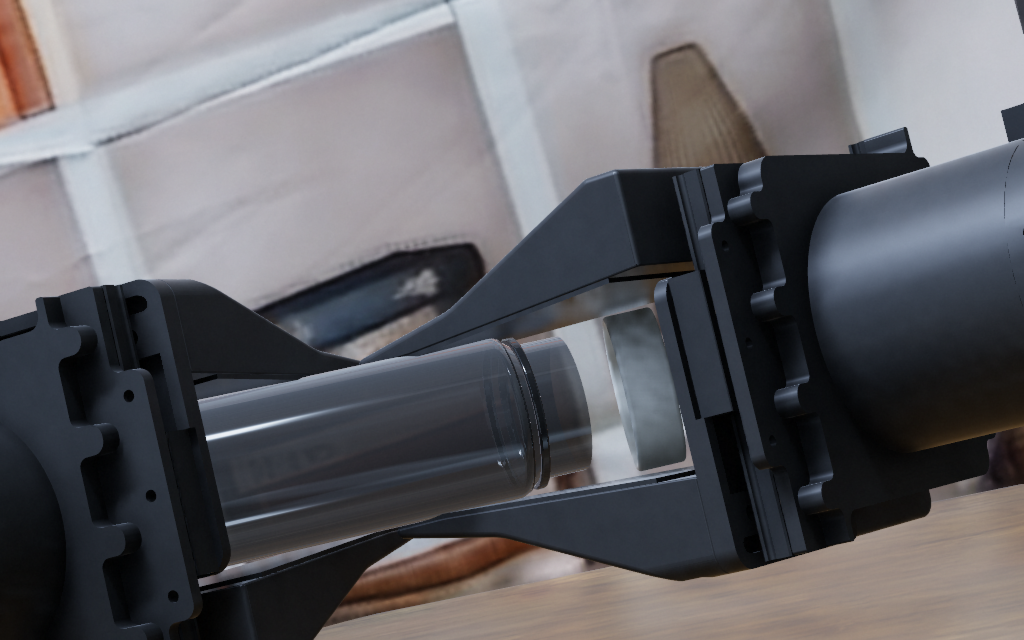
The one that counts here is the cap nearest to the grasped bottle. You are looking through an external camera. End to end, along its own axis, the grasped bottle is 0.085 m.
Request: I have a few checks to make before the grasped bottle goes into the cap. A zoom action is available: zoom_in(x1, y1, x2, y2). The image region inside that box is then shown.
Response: zoom_in(70, 60, 650, 640)
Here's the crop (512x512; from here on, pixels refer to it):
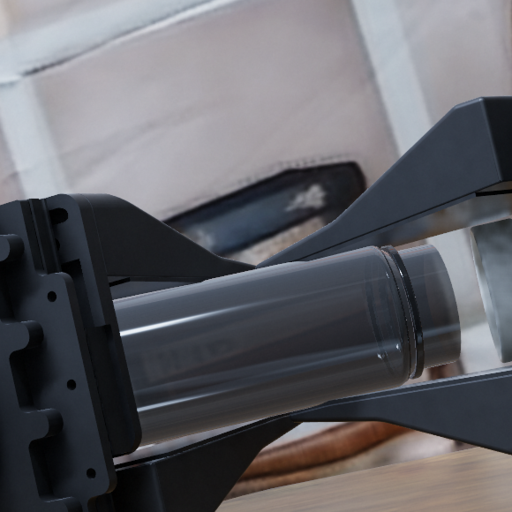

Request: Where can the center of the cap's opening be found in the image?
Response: [485, 295]

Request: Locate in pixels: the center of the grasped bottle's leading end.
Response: [442, 302]

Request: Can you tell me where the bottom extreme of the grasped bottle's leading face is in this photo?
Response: [455, 361]

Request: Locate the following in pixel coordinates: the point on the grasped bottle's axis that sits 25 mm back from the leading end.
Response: [346, 324]

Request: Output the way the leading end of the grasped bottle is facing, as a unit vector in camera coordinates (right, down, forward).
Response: [0.96, -0.21, 0.21]

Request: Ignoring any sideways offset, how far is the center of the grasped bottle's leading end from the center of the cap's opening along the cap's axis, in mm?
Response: 11.6 mm

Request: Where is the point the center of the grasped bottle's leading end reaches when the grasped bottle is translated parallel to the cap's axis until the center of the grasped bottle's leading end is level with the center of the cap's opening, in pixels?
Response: [486, 292]

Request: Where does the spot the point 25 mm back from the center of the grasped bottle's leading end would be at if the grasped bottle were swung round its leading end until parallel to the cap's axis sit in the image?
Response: [345, 325]

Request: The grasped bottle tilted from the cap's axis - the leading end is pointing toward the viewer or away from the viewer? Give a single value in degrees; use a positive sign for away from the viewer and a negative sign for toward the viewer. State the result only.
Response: +11

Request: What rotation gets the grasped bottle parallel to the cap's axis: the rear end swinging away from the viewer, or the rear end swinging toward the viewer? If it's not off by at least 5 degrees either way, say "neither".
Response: away

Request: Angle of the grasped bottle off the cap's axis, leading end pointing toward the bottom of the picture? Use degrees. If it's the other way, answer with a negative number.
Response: 0

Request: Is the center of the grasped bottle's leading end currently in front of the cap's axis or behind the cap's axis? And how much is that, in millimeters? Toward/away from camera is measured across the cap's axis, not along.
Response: Can't tell exactly from this view: somewhere between 19.0 mm in front and 2.0 mm in front. A closer look or another angle would help.
